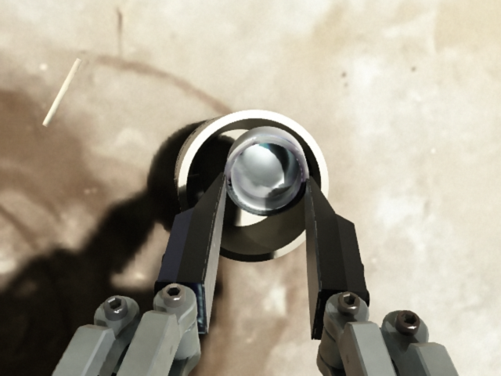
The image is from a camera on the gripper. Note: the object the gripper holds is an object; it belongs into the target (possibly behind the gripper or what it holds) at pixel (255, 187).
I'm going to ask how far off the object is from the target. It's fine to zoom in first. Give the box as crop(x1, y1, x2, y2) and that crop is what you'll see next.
crop(140, 40, 430, 330)
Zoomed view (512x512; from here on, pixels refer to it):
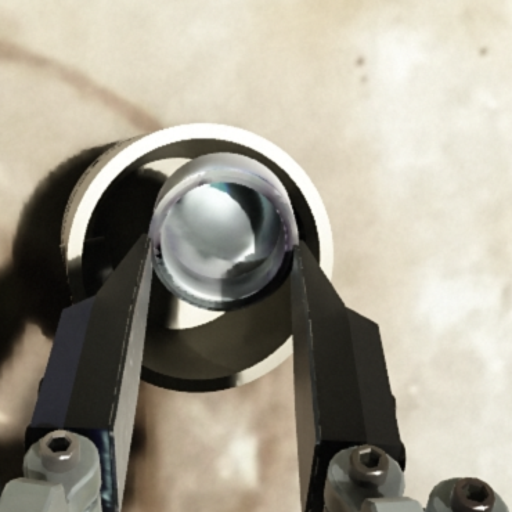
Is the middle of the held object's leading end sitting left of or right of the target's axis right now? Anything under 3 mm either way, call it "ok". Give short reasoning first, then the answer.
Leading end at (222, 219), target at (204, 260)
Gap along the axis ≈ 9.0 mm
Pushed straight in, it lands at (213, 216)
Its miss has a component of 9.4 px right
Scale that way ≈ 4.35 px/mm
Offset = 9.4 / 4.35 = 2.2 mm
=> ok
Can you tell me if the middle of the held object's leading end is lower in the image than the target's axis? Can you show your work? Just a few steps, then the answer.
Leading end at (222, 219), target at (204, 260)
Gap along the axis ≈ 9.0 mm
Pushed straight in, it lands at (213, 216)
Its miss has a component of 43.9 px up in the image
Scale that way ≈ 4.42 px/mm
Offset = 43.9 / 4.42 = 9.9 mm
=> no
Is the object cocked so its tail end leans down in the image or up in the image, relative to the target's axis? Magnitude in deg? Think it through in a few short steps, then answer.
Leading end at (222, 219)
10 mm back along its center line: (221, 234)
If it were straight, that would be at (233, 223)
The difference has a component of 11.5 px down in the image
At about 4.92 px/mm, that's 11.5 / 4.92 = 2.3 mm
Its tail end leans asin(2.3 / 10) = 13° that way, so its leading end points up in the image
=> 13° down
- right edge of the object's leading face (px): (292, 223)
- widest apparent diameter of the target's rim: 244 px
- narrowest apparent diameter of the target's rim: 236 px
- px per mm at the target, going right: 4.3
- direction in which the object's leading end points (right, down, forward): [0.05, -0.35, 0.93]
